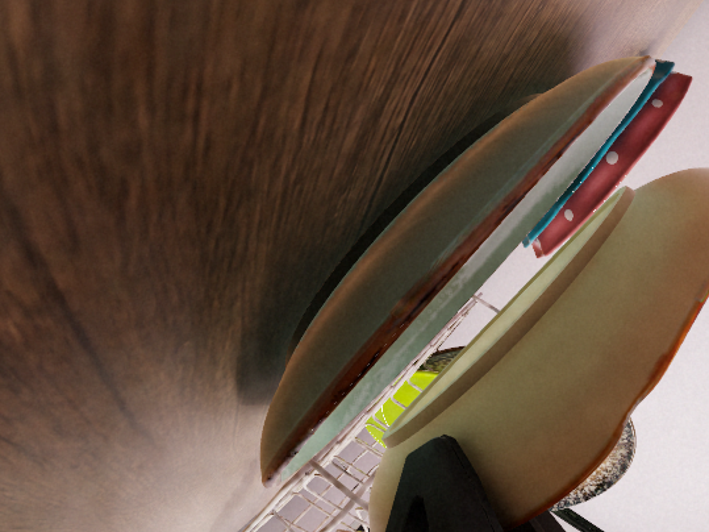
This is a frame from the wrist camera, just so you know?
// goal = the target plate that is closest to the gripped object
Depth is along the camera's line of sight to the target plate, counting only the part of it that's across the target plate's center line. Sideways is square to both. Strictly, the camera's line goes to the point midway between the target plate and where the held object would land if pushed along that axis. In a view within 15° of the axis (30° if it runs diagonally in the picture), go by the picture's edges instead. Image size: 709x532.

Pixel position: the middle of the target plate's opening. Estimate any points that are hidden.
[471, 285]

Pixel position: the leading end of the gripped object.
[505, 312]

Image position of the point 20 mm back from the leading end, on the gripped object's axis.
[541, 346]

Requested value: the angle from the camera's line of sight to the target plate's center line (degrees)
87

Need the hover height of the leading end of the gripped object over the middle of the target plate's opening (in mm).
16.7

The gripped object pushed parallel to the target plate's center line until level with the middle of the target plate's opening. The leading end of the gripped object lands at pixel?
[474, 285]

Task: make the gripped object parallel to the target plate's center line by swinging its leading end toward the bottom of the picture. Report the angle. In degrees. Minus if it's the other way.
2

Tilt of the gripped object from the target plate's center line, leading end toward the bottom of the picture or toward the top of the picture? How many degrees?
2° up

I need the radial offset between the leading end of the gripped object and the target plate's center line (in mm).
13.7
